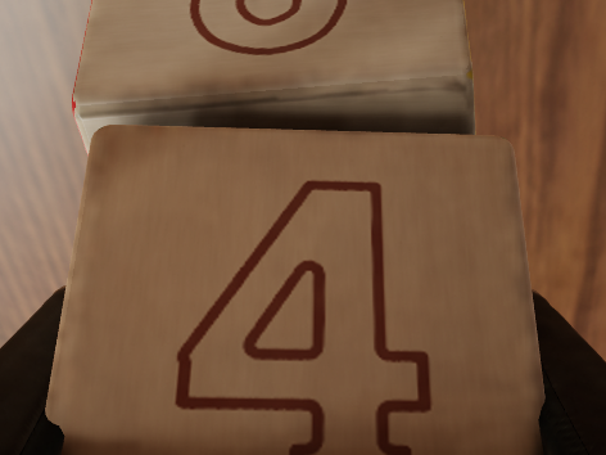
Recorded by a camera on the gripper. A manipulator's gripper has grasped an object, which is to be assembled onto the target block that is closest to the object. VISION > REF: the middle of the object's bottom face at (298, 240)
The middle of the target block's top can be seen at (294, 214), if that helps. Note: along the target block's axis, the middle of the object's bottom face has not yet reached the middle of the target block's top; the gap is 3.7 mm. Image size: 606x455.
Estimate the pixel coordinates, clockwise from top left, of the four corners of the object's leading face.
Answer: (90, 118), (516, 131), (463, 337), (119, 330)
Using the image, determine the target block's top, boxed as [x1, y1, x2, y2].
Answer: [64, 73, 485, 329]
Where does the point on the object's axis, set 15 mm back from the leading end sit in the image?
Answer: (294, 427)
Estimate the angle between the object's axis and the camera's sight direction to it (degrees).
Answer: 58.0 degrees
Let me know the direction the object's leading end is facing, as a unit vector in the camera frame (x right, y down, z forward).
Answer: [-0.02, -0.71, 0.70]
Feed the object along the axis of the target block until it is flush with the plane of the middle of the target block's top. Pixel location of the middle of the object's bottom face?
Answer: (299, 203)
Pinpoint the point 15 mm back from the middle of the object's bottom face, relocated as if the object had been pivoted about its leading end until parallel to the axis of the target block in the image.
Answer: (296, 420)
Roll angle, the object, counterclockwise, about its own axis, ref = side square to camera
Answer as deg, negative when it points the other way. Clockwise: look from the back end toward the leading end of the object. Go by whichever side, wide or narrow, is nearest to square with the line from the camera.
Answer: -1.2
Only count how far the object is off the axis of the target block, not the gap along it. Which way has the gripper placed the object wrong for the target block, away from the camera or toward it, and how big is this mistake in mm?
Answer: Toward the camera, 1.5 mm.
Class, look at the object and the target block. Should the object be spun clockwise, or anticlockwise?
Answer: anticlockwise
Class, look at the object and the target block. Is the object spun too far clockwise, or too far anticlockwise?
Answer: clockwise
